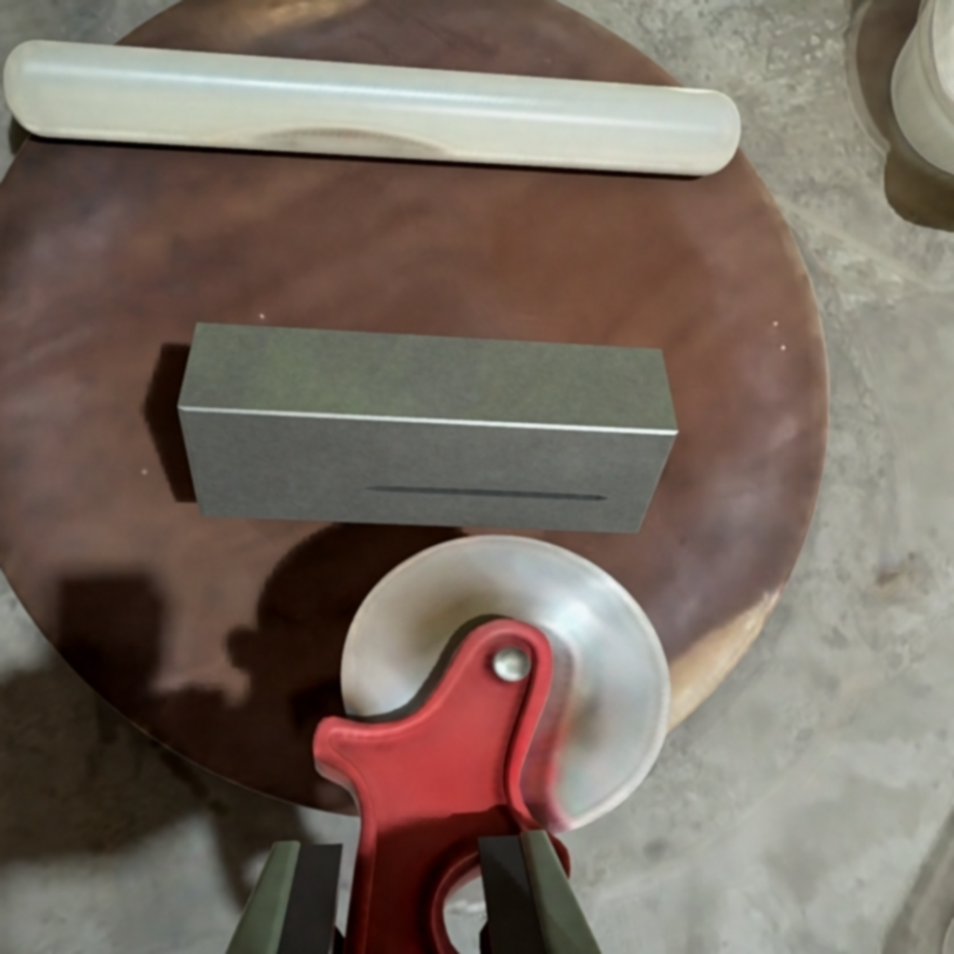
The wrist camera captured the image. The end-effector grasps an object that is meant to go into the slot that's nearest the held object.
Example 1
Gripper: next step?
Shift the object 2.7 mm to the left. Then guide it straight in.
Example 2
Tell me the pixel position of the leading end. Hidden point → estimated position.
[501, 535]
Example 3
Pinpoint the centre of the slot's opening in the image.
[487, 492]
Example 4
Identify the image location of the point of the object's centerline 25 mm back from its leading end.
[505, 627]
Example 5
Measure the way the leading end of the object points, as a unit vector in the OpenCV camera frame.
[-0.03, -0.78, 0.63]
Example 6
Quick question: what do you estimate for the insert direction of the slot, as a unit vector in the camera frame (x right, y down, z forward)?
[-0.02, -0.78, 0.62]
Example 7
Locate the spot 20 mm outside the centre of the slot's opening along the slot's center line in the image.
[490, 561]
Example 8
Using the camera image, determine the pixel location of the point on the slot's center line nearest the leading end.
[489, 536]
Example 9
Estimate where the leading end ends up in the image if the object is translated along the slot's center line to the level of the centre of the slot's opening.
[498, 491]
